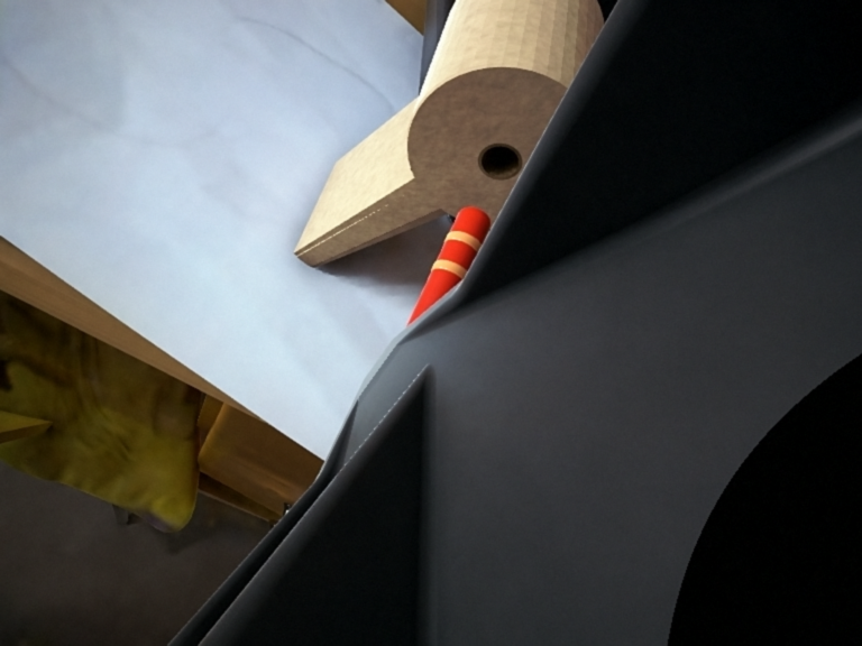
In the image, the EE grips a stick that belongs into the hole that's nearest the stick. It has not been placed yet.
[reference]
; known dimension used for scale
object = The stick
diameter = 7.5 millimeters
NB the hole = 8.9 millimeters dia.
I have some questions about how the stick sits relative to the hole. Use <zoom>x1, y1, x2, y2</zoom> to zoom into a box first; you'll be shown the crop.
<zoom>360, 90, 640, 370</zoom>
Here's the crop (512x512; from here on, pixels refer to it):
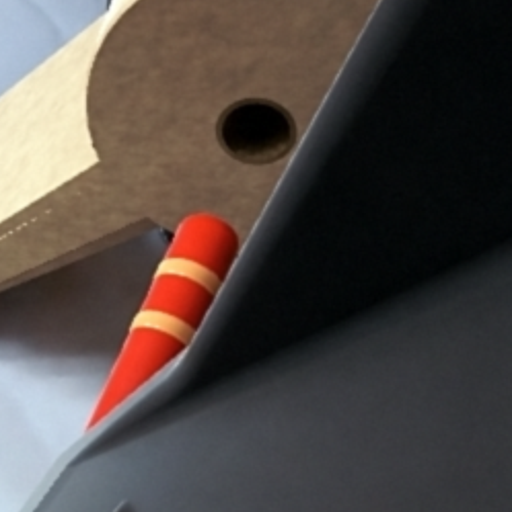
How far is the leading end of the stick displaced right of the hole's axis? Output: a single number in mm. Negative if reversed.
-2.8
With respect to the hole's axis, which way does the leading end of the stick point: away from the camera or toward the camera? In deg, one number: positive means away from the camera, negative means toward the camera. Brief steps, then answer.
If it were straight, the stick would be seen about 45° from end-on
It's seen about 58° from end-on
Its rear end leans 58 - 45 = 13° away from the camera, so its leading end points toward the camera
Answer: -13
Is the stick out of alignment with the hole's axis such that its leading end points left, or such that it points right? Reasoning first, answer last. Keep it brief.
Leading end at (213, 228)
10 mm back along its center line: (180, 302)
If it were straight, that would be at (199, 295)
The difference has a component of 17.5 px left
At about 9.29 px/mm, that's 17.5 / 9.29 = 1.9 mm
Its rear end leans asin(1.9 / 10) = 11° that way, so its leading end points right
Answer: right
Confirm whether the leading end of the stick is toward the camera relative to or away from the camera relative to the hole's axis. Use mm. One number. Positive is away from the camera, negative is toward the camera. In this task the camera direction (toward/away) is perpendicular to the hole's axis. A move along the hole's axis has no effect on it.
-4.6
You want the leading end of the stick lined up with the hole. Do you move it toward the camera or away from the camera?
away
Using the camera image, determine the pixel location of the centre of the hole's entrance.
(255, 132)
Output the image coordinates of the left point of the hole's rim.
(221, 126)
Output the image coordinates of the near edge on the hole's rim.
(262, 103)
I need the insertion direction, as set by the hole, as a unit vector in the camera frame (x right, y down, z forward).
[0.20, -0.84, 0.51]
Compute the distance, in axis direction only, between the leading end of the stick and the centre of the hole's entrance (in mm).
22.9 mm
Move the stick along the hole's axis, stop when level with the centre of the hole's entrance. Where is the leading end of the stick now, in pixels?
(240, 99)
